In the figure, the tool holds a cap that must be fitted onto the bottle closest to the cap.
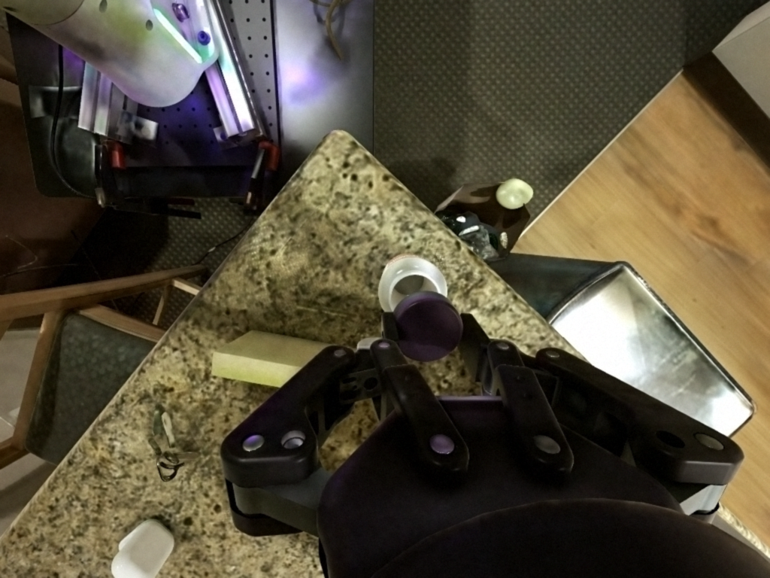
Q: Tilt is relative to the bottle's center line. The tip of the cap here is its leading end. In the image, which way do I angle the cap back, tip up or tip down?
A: Tip down
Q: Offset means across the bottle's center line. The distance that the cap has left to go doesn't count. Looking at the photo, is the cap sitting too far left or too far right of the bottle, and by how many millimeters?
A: Too far right, 4 mm
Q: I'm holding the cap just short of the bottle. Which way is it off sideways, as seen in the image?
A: Right.
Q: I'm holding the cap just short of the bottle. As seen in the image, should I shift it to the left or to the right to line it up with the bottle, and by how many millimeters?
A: To the left, 4 mm
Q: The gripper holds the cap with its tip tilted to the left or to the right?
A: The tip is tilted to the left.
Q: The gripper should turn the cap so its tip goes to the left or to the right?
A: So the tip goes to the right.
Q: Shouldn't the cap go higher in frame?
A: Yes
